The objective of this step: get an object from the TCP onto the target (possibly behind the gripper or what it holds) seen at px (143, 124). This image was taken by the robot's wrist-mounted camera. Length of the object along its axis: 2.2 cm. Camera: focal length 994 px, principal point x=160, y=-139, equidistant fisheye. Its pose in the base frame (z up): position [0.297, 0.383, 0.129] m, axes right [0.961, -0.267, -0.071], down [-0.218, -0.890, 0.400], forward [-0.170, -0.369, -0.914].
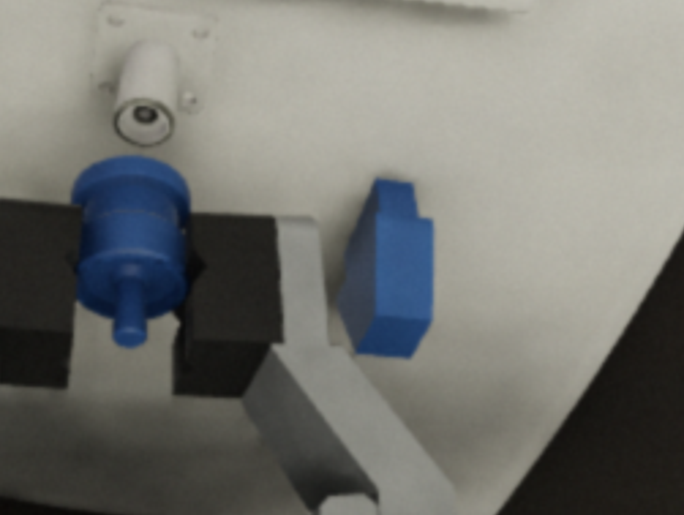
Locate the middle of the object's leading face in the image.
x=130, y=194
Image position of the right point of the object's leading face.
x=189, y=198
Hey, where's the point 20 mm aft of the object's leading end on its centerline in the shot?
x=129, y=322
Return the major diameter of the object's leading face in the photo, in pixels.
119 px
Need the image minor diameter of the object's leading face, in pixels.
79 px
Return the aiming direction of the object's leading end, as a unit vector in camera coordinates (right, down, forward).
[-0.02, -0.46, 0.89]
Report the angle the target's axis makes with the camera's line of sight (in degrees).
39°
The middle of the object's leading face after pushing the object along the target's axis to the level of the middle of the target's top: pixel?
x=140, y=124
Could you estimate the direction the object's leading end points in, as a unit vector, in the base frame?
[-0.07, 0.08, -0.99]
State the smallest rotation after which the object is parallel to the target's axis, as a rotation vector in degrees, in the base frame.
[-5, -4, 0]
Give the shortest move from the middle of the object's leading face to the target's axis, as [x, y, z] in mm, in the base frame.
[0.4, -0.1, 0.0]
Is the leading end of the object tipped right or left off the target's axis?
Left
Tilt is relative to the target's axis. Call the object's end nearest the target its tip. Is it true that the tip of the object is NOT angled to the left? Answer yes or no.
no
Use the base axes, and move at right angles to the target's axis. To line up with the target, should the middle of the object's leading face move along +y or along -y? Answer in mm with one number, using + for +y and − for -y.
-0.1
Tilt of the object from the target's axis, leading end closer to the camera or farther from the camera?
Closer
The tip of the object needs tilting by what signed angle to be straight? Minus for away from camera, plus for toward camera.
-3°
